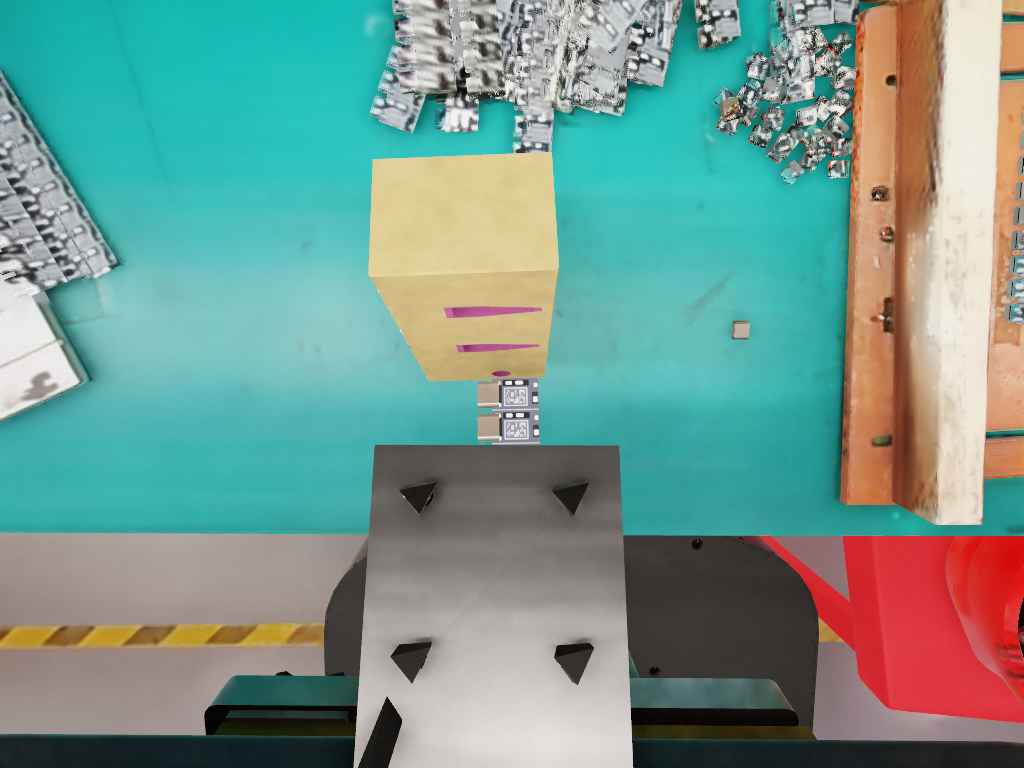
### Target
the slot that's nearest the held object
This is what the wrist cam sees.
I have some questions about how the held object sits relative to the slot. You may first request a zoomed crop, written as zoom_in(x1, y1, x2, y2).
zoom_in(440, 280, 600, 440)
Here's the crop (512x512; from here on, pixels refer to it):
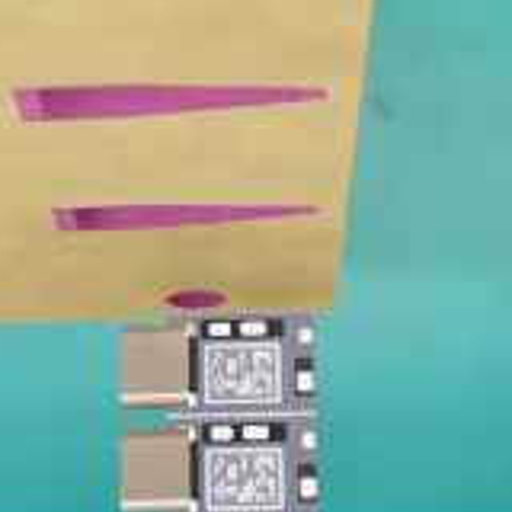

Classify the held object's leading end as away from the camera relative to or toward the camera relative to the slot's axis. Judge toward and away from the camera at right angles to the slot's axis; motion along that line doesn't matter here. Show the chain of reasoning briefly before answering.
Leading end at (217, 313), slot at (185, 215)
Gap along the axis ≈ 11.5 mm
Pushed straight in, it lands at (213, 208)
Its miss has a component of 5.8 px toward the camera
Scale that way ≈ 3.26 px/mm
Offset = 5.8 / 3.26 = 1.8 mm
So: Toward

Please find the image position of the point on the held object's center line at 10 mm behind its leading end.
(220, 408)

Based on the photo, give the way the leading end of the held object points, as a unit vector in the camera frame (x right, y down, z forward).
[-0.03, -0.96, 0.28]

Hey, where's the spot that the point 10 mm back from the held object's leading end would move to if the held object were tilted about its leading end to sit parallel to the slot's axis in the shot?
(220, 408)

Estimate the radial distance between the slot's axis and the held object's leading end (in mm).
3.4
